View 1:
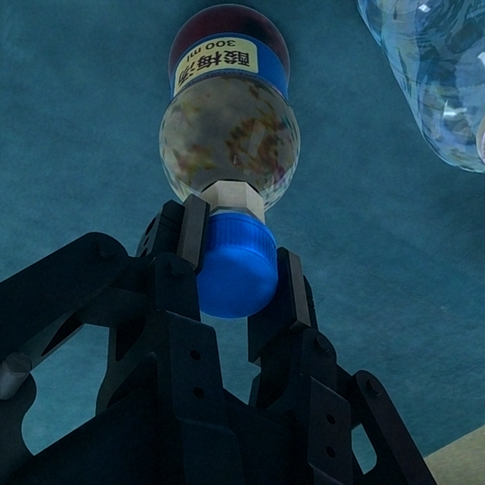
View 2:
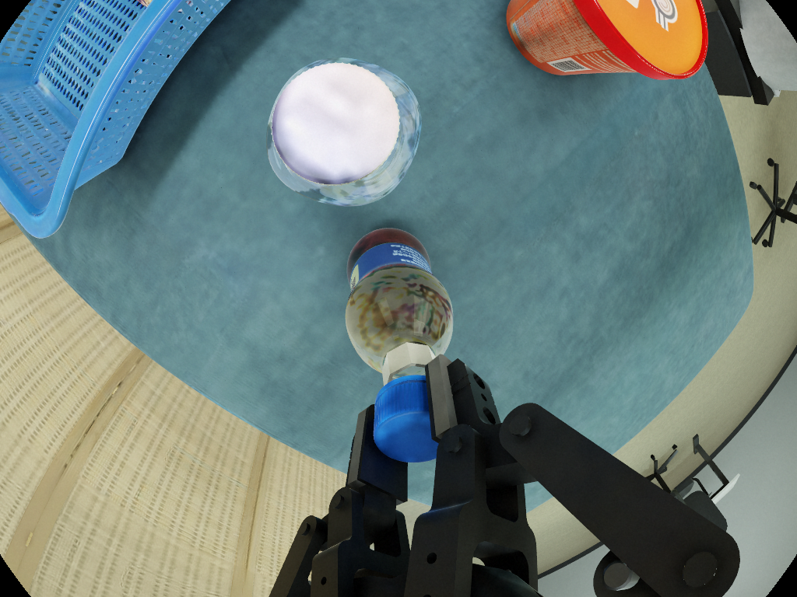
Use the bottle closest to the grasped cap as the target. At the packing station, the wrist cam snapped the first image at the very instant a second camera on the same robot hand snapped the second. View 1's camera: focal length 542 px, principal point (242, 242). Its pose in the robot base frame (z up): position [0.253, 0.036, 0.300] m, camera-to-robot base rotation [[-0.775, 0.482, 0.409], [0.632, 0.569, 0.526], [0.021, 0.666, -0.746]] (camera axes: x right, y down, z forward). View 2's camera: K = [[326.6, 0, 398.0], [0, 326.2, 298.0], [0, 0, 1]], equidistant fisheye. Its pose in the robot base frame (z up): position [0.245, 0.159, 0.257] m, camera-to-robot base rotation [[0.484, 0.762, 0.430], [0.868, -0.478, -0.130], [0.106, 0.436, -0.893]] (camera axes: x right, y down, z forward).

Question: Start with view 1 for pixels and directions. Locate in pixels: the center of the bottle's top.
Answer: (230, 233)
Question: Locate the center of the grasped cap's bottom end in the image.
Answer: (230, 251)
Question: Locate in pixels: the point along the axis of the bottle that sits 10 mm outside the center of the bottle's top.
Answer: (230, 252)
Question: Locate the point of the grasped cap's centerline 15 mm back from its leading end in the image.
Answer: (229, 279)
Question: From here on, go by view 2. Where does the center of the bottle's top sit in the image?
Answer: (414, 386)
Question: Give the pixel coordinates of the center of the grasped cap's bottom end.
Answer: (414, 404)
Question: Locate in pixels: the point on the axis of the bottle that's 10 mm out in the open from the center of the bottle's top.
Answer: (418, 403)
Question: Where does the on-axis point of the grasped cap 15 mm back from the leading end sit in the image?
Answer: (416, 433)
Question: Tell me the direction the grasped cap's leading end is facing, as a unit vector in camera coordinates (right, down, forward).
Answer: [0.01, -0.43, 0.90]
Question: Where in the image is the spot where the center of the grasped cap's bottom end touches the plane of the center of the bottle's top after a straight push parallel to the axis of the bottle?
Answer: (411, 386)
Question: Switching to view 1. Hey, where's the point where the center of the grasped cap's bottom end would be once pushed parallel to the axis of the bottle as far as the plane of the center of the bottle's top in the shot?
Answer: (230, 229)
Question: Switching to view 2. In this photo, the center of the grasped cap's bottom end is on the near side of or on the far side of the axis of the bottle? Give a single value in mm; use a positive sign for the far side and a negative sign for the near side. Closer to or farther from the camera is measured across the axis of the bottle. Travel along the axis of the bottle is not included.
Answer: -1
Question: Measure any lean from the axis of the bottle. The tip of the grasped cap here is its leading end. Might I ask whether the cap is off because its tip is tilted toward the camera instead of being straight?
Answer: No
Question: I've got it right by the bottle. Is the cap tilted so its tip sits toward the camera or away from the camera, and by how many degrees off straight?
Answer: Tip away from the camera, 2°
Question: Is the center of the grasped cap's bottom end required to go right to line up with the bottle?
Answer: yes
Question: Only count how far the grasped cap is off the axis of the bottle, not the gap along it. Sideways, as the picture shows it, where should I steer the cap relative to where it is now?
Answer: Further right
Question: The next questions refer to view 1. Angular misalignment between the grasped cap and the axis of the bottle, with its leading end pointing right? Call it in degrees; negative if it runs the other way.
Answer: 1
